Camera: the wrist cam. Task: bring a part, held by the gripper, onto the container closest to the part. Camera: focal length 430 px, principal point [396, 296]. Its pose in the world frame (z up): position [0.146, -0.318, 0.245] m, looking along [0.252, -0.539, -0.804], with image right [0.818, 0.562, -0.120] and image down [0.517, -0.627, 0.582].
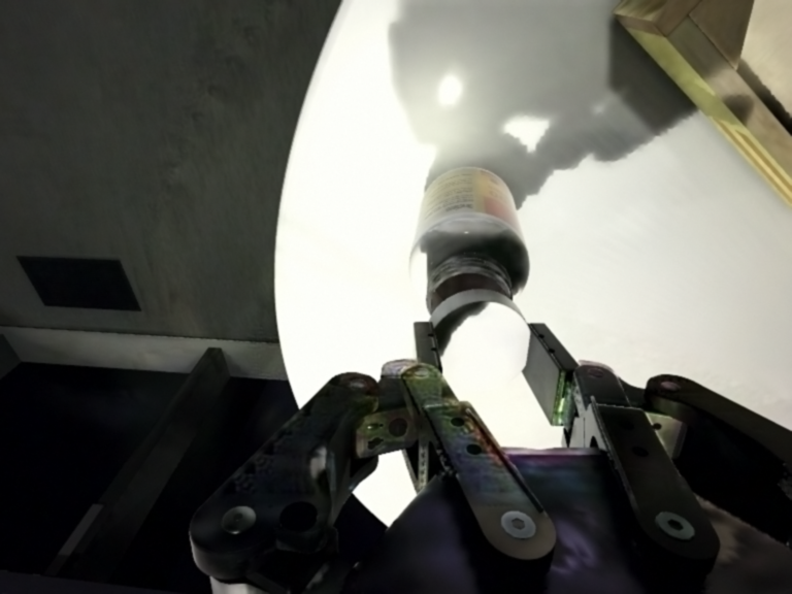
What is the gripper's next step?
Tilt the part's rear end 9° left and 12° away from the camera, pivoting on its leading end. Shift the part 2.2 mm left and 4.3 mm toward the camera. Then guide it straight on.
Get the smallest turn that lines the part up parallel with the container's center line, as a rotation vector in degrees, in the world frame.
[15, 2, 0]
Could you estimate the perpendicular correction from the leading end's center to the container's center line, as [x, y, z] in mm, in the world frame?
[-4.5, 1.7, 0.0]
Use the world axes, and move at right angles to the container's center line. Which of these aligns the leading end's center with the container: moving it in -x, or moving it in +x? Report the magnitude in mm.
-x, 4.5 mm
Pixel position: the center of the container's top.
[468, 305]
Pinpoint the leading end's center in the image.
[475, 334]
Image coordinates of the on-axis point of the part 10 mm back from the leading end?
[479, 347]
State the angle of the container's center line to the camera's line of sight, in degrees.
37°
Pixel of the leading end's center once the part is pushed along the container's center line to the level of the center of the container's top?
[474, 313]
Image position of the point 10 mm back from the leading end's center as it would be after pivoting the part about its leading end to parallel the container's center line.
[475, 351]
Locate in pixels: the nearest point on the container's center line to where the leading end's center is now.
[469, 326]
